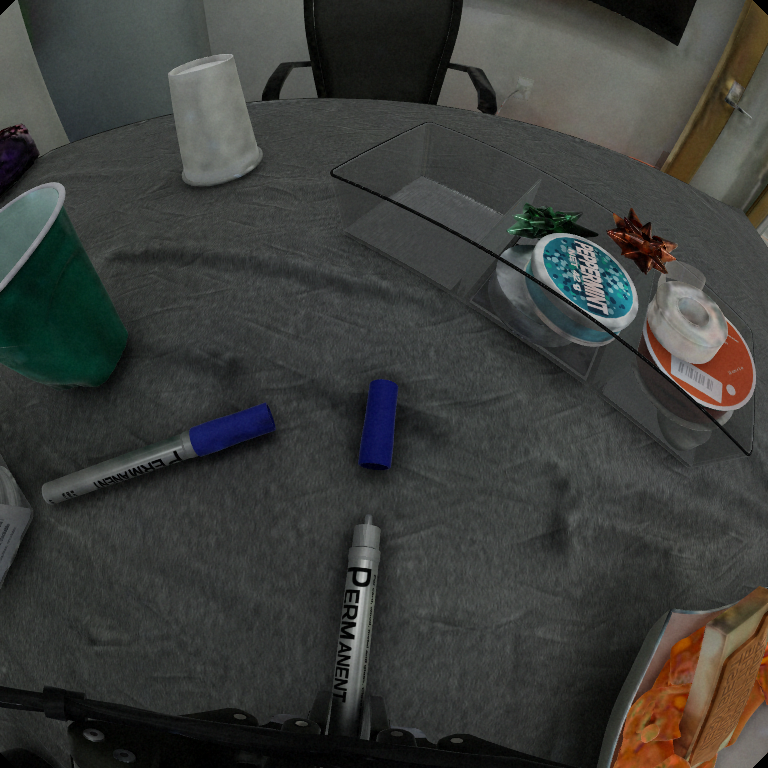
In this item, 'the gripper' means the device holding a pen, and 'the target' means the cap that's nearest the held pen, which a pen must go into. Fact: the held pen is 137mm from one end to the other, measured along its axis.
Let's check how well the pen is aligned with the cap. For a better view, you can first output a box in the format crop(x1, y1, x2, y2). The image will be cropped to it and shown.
crop(280, 440, 480, 640)
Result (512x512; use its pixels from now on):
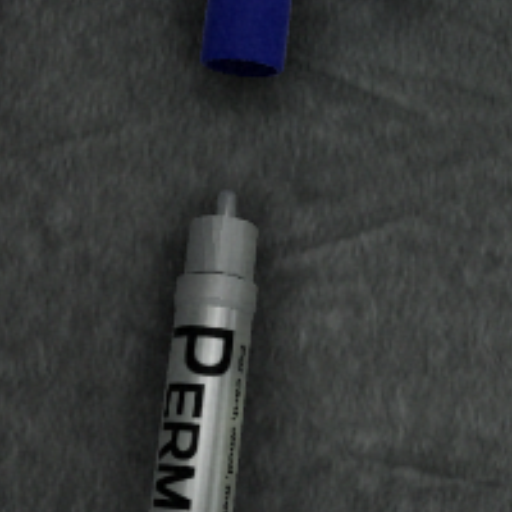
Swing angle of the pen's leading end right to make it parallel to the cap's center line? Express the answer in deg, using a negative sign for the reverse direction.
0
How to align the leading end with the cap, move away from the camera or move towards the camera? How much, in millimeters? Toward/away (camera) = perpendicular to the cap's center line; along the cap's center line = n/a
Unclear from this view: somewhere between 11 mm towards and 1 mm towards. I'd look again from closer, or from another side.
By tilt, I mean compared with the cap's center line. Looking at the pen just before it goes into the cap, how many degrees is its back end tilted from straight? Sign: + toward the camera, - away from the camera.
+16°
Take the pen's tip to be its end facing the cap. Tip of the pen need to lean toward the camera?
Yes
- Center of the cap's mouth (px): (241, 68)
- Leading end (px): (228, 190)
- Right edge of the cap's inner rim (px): (277, 72)
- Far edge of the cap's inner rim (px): (240, 75)
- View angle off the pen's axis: 69 deg
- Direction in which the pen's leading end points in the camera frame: [0.09, -0.75, 0.66]
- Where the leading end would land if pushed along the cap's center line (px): (242, 73)
